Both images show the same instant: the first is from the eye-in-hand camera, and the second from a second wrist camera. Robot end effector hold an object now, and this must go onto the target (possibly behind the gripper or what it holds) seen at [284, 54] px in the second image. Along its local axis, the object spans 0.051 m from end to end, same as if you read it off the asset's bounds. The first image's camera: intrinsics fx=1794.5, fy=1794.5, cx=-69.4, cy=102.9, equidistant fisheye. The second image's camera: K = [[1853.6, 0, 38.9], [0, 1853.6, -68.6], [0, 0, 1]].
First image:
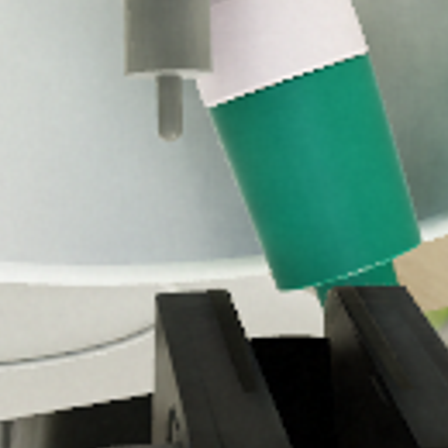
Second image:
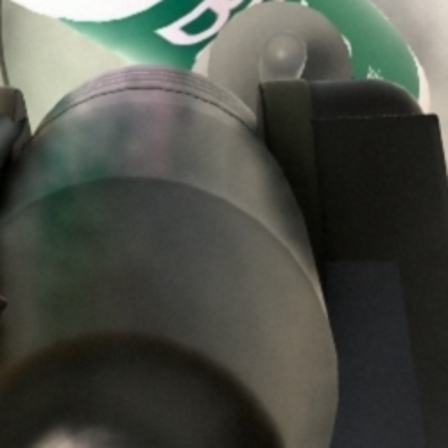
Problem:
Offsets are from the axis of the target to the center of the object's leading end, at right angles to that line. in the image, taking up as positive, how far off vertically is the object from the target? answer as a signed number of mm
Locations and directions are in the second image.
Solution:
-4.7 mm

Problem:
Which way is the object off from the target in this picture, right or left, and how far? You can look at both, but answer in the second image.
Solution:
Left, 7.2 mm

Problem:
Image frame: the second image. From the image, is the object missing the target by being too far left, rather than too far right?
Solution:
Yes

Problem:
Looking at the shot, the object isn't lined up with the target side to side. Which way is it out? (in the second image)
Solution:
Left

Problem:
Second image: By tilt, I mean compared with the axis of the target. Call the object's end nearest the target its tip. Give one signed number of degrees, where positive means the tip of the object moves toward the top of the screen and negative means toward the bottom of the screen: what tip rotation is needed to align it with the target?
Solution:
2
